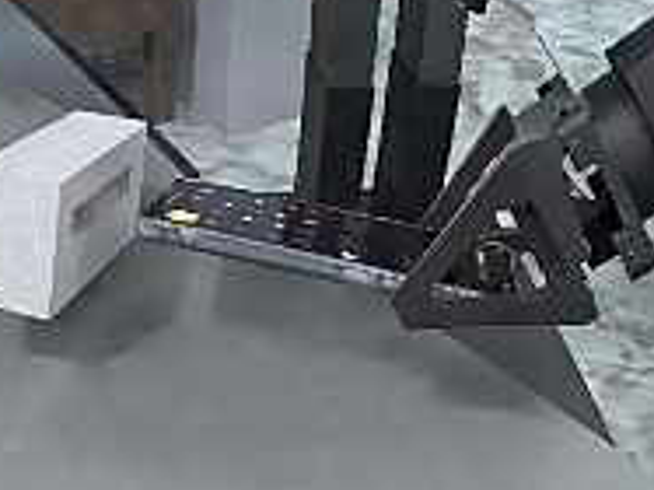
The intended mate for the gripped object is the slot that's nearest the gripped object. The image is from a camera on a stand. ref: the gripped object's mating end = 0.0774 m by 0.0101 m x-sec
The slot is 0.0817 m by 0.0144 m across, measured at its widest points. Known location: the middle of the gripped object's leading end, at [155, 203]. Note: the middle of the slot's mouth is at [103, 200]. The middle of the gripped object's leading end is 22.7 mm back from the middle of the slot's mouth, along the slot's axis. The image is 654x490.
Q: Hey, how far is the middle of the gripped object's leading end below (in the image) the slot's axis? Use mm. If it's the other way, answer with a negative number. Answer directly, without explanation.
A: -3.2

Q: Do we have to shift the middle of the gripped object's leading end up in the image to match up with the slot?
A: No

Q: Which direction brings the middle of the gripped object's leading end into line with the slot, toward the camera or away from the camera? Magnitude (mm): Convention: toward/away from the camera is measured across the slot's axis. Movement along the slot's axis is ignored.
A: Unclear from this view: somewhere between 24.0 mm toward and 1.0 mm toward. A closer look or another angle would help.

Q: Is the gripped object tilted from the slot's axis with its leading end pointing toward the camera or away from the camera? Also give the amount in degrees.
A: 0°
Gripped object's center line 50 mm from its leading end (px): [263, 226]
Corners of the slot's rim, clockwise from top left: [72, 210], [131, 164], [129, 192], [69, 243]
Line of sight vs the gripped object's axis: 76°
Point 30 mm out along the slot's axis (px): [166, 213]
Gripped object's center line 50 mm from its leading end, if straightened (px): [263, 226]
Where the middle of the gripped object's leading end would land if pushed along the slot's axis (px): [107, 194]
